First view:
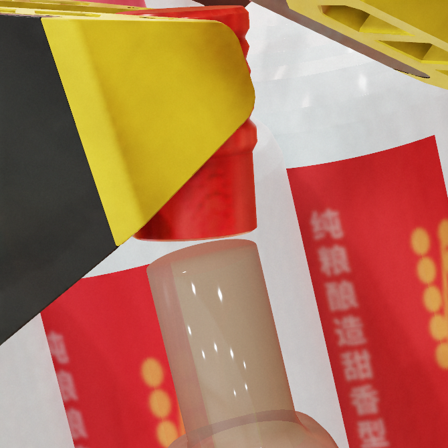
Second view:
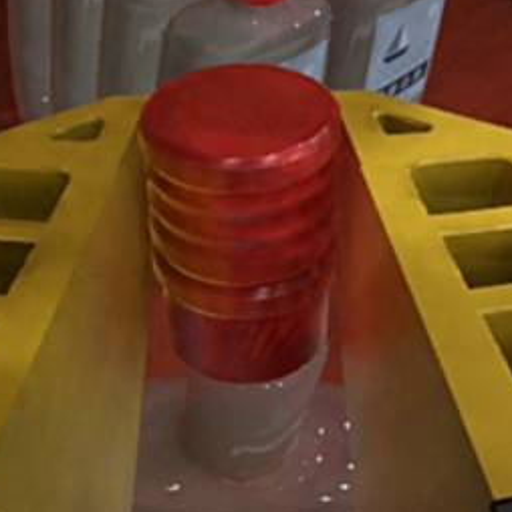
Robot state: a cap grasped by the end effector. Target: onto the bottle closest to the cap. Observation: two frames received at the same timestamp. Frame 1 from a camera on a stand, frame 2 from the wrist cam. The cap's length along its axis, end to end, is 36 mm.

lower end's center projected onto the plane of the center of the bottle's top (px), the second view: [244, 342]
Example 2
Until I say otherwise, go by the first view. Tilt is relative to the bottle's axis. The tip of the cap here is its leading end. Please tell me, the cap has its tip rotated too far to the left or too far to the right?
Too far to the left.
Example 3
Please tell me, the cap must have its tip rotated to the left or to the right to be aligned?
To the right.
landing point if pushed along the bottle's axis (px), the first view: [198, 254]
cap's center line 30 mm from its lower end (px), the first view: [181, 49]
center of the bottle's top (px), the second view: [261, 342]
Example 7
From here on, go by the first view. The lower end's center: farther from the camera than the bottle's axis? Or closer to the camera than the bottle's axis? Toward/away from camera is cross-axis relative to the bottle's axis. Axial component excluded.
farther
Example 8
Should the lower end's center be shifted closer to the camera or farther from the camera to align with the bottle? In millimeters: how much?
closer, 2.2 mm
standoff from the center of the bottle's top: 3.6 mm
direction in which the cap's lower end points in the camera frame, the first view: [0.05, 0.99, 0.13]
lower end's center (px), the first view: [193, 234]
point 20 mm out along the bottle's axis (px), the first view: [173, 140]
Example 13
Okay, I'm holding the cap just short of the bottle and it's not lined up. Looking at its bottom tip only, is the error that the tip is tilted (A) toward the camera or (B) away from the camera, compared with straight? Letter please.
A
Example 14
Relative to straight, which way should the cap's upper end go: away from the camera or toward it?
Its upper end should go toward the camera.
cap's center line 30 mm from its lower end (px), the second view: [241, 153]
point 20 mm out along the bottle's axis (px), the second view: [281, 258]
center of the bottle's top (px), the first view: [201, 257]
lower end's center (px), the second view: [247, 329]
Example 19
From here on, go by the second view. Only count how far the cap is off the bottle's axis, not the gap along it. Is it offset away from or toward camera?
Toward
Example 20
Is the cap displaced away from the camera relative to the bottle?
No
